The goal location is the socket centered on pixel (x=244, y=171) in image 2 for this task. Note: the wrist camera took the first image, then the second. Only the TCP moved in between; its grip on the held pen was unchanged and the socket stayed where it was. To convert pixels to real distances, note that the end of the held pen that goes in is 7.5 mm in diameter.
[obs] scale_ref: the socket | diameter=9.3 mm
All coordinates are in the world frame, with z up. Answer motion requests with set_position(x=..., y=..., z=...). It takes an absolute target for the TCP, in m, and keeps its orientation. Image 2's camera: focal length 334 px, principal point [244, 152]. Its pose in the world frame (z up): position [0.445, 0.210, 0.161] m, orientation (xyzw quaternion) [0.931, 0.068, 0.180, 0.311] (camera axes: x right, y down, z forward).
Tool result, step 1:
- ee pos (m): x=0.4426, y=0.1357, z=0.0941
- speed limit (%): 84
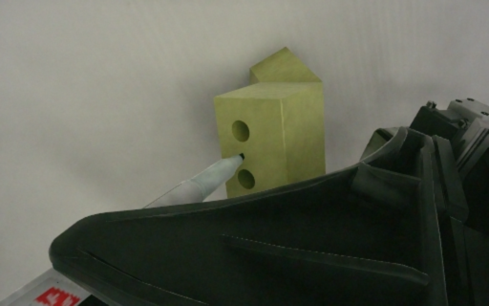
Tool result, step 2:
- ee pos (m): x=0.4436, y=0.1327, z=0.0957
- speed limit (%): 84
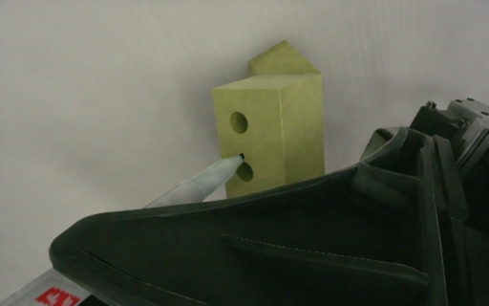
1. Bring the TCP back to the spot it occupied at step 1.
set_position(x=0.4426, y=0.1357, z=0.0941)
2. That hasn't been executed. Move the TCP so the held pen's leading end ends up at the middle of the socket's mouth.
set_position(x=0.4462, y=0.1243, z=0.0960)
